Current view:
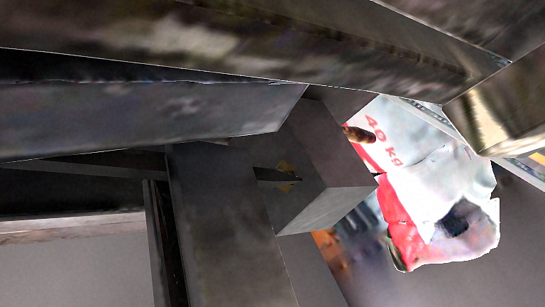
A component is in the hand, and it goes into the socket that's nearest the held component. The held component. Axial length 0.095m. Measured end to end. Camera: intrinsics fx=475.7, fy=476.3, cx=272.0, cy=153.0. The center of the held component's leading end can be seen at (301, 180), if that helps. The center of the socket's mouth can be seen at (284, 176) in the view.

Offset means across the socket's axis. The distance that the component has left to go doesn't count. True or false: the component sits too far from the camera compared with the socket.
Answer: False
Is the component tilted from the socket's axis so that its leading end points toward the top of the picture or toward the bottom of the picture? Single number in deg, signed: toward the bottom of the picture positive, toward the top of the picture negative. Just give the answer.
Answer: +5
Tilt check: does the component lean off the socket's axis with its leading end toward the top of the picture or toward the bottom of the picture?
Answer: Down
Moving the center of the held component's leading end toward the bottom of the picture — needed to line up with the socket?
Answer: No
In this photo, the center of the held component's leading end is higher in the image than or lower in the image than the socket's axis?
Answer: Lower
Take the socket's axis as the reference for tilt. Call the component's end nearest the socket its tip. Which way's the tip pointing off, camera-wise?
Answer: Toward the camera.
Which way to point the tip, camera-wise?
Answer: Away from the camera.
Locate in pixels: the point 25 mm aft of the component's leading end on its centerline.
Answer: (238, 173)
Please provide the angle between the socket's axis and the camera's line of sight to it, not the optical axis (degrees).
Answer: 42 degrees
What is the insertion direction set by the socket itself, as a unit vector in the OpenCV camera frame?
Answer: [0.68, 0.03, 0.73]
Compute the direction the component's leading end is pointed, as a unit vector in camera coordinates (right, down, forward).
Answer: [0.80, 0.11, 0.59]
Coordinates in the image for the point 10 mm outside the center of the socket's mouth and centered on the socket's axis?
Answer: (264, 176)
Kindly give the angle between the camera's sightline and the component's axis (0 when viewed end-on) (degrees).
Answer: 50 degrees
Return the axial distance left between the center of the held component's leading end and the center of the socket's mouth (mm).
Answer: 1.5 mm
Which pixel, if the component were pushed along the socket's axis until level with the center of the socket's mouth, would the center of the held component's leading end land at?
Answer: (304, 180)
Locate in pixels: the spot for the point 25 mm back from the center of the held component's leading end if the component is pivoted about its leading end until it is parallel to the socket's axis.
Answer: (247, 181)
